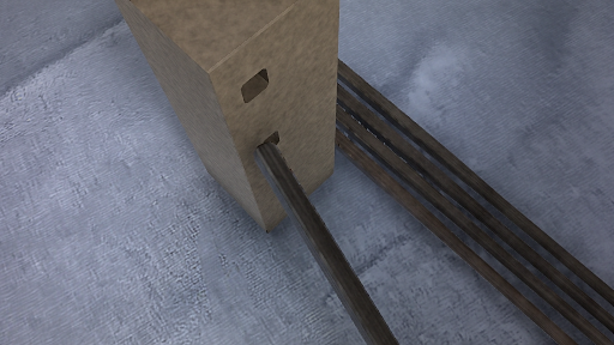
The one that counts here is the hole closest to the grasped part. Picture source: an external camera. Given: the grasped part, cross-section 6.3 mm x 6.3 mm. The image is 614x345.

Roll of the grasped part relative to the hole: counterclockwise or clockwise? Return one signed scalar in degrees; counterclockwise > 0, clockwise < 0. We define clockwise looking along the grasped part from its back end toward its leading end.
-10

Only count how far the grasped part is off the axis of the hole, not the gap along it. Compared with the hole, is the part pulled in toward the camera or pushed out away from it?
Pulled in

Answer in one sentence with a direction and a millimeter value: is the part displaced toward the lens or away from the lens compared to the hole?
It is displaced 10.5 mm toward the lens.

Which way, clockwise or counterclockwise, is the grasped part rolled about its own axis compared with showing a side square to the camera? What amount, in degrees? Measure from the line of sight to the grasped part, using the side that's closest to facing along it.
clockwise, 19 degrees

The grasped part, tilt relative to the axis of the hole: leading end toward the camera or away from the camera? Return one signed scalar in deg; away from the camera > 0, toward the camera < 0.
-9

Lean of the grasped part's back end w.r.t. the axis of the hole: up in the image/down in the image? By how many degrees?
down, 15 degrees
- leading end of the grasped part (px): x=261, y=145
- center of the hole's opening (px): x=268, y=144
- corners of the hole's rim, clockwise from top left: x=256, y=146, x=277, y=129, x=280, y=141, x=260, y=158
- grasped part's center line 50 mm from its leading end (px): x=356, y=301
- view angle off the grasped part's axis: 76 degrees
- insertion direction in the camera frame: [-0.69, -0.65, 0.31]
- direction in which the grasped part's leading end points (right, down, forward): [-0.52, -0.84, 0.16]
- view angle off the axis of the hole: 67 degrees
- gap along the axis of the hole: 3.1 mm
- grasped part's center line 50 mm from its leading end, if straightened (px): x=393, y=271
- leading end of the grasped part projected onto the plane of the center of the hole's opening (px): x=253, y=138
